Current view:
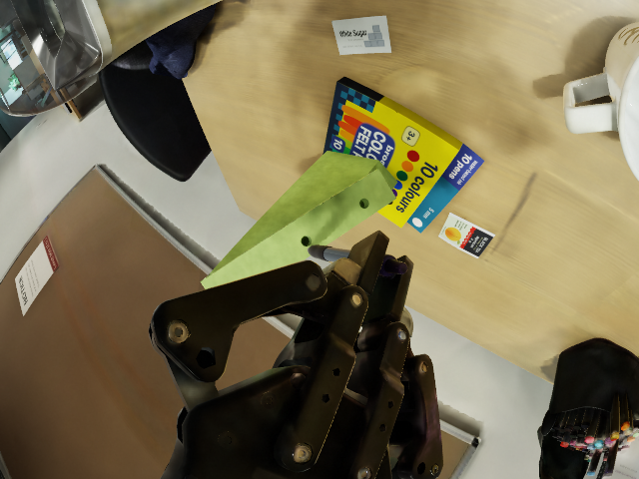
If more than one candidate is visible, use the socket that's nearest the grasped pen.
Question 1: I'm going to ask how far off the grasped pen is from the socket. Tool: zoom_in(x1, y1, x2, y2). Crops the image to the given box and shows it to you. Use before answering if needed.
zoom_in(240, 220, 340, 320)
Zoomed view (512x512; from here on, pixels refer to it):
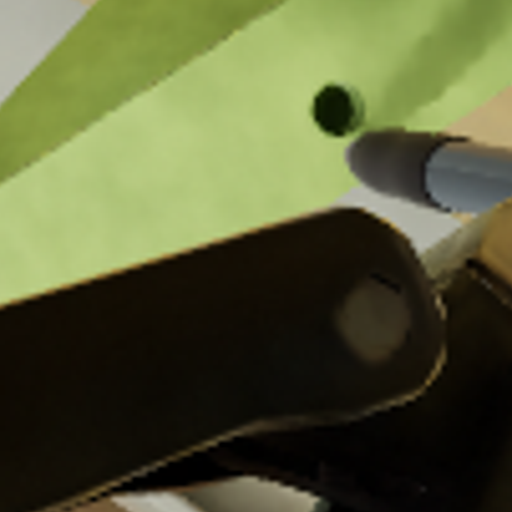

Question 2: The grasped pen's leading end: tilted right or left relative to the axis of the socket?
left

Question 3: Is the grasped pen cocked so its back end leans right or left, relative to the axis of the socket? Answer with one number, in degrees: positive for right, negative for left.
6.2

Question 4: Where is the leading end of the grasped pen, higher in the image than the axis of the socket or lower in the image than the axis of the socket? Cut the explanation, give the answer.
lower

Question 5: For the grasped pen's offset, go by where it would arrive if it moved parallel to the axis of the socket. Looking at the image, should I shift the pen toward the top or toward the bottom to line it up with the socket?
Shift it toward the top of the image.

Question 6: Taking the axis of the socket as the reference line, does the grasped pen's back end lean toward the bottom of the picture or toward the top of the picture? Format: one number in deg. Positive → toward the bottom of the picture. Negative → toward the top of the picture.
1.0

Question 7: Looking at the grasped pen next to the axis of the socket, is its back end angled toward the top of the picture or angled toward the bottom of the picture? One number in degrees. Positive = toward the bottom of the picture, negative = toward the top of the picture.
1.0
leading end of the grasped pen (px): [353, 154]
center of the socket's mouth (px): [338, 109]
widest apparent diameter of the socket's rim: 55 px
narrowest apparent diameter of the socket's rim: 54 px
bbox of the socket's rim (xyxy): [311, 81, 365, 137]
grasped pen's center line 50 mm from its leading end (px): [452, 175]
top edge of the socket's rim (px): [338, 81]
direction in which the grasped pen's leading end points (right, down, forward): [-0.31, -0.02, 0.95]
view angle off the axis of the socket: 9.3°

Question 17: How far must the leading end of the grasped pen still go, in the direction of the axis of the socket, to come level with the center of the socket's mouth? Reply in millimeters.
Hard to tell from nearly end-on: roughly 0 to 9 mm. A side view would settle it.
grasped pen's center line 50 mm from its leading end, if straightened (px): [415, 169]
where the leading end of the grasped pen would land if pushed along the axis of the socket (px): [351, 154]
